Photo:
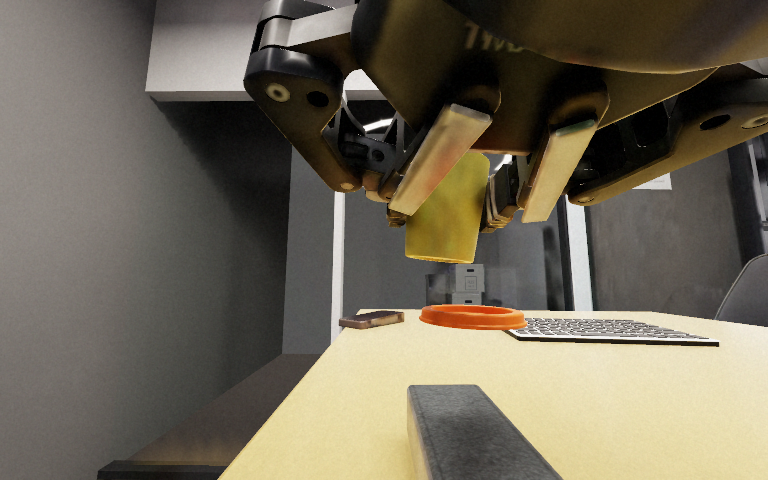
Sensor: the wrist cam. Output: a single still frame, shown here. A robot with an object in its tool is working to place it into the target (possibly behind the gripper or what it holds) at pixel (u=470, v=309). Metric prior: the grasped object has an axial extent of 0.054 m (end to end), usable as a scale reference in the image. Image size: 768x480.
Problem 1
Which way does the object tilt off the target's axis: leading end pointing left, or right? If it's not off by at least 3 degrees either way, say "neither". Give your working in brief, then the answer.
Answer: Leading end at (438, 259)
30 mm back along its center line: (443, 205)
If it were straight, that would be at (437, 205)
The difference has a component of 5.8 px right
At about 1.85 px/mm, that's 5.8 / 1.85 = 3.1 mm
Its top leans asin(3.1 / 30) = 6° that way, so its leading end points left
=> left
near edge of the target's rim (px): (473, 314)
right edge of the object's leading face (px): (473, 263)
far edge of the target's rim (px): (468, 305)
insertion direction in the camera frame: [-0.01, 0.99, -0.12]
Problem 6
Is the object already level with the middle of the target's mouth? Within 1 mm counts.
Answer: no
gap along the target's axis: 25.6 mm
